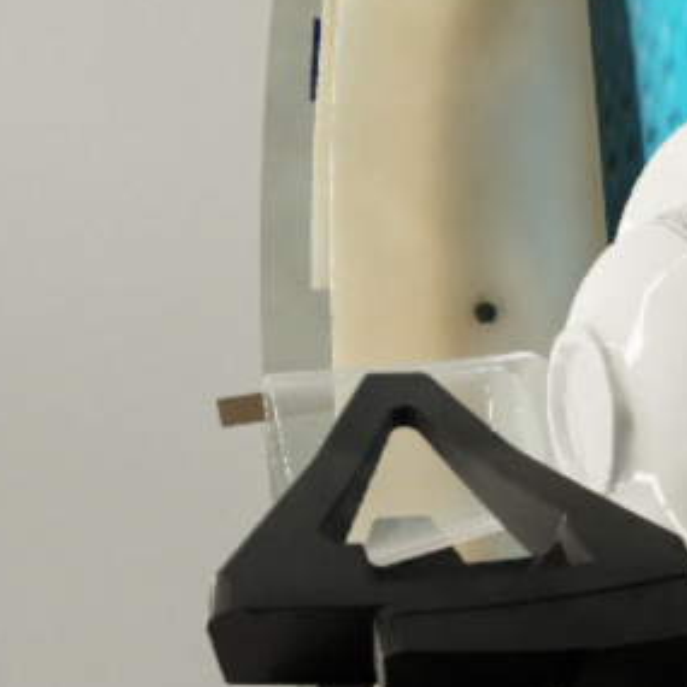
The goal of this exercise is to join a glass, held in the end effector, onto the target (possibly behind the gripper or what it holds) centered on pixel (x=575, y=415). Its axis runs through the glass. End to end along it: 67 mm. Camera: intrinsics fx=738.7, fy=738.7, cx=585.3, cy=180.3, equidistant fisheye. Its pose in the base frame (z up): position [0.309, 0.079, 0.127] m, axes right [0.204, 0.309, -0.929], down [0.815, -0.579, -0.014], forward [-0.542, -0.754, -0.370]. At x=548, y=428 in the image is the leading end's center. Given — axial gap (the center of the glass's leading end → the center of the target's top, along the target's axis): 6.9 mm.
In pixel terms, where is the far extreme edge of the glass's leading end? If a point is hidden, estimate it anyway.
x=519, y=432

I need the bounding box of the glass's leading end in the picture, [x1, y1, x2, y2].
[515, 352, 588, 503]

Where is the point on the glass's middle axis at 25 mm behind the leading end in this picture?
x=455, y=449

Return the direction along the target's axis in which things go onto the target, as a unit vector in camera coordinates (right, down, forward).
[0.93, 0.01, 0.37]

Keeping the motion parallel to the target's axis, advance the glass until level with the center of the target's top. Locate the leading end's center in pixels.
x=574, y=426

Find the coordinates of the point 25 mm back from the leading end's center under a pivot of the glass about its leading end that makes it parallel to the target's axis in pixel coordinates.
x=450, y=437

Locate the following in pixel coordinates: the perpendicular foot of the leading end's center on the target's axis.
x=549, y=417

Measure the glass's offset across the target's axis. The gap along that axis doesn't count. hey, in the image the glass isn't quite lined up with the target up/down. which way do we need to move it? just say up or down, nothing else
up

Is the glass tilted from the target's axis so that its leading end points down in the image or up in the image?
up

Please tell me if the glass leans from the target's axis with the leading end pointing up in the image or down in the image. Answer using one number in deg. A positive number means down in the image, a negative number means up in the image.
-6.7

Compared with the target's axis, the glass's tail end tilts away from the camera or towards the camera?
towards

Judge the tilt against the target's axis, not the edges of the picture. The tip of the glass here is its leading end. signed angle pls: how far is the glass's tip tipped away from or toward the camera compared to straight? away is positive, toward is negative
+6.5°

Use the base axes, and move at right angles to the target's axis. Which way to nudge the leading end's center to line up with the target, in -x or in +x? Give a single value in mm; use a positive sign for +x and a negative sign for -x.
-2

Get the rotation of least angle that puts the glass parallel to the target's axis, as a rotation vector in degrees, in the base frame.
[4, -8, 0]

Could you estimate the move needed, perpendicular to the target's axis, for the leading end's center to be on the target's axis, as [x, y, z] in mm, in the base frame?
[-2.3, 2.4, 0.0]
